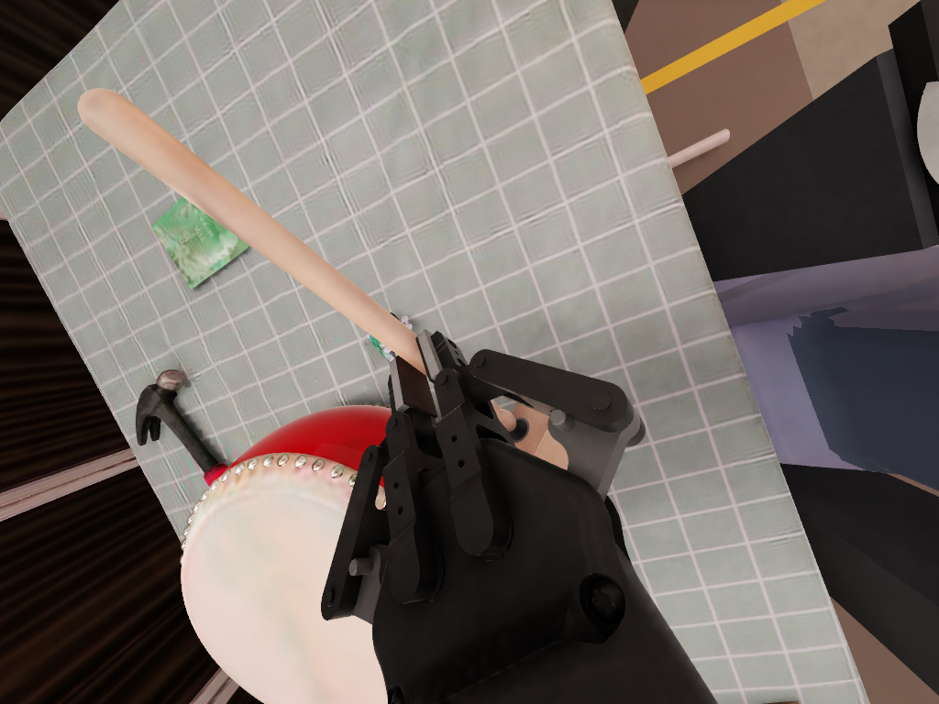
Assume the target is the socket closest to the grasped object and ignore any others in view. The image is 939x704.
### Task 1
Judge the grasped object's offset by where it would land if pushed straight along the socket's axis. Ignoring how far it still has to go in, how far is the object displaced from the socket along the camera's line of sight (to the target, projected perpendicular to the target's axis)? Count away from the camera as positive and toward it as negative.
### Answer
+4.0 mm
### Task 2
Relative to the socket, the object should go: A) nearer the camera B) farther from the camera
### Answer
A
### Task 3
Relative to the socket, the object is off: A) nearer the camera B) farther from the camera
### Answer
B
